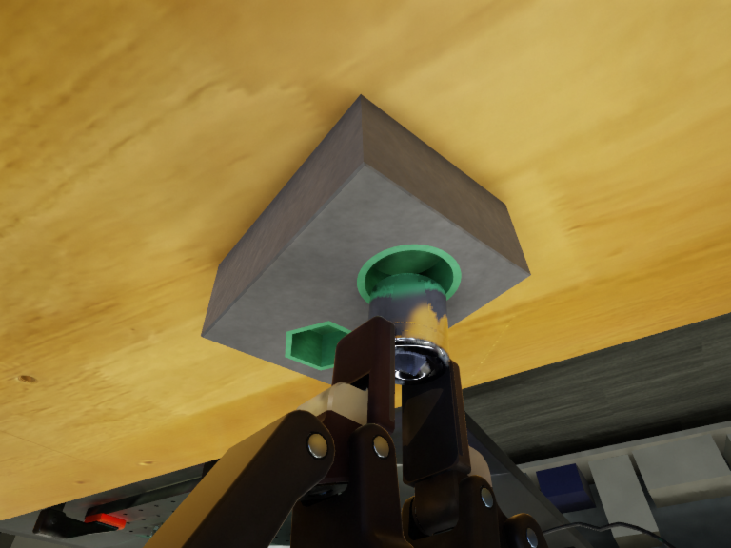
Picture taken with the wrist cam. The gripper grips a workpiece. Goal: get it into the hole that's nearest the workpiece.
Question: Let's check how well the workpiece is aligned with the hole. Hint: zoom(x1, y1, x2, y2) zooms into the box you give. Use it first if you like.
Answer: zoom(310, 210, 510, 410)
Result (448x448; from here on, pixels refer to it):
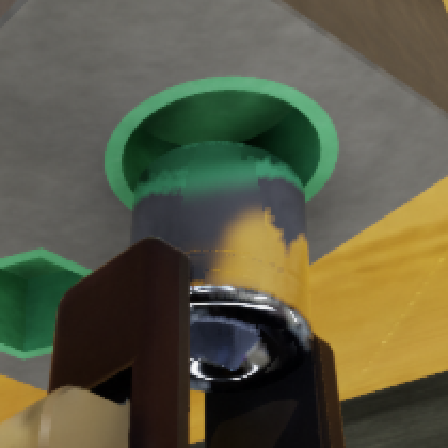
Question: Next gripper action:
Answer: Swing the workpiece's tail end 6° to the right, pivoting on its leading end. Shift the workpiece 7.2 mm nearer to the camera. Then push it straight in.
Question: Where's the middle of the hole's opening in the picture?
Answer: [220, 160]
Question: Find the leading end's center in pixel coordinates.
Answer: [219, 197]
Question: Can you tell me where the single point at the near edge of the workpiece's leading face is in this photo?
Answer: [212, 139]
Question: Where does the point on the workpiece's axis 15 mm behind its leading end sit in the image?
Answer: [217, 274]
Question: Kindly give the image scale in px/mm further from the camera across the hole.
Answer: 4.2
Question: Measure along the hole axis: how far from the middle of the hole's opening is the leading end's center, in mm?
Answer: 1.4 mm
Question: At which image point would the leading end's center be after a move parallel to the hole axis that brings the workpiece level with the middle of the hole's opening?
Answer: [218, 190]
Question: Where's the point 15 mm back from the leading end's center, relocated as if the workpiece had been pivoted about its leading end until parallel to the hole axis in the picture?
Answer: [227, 274]
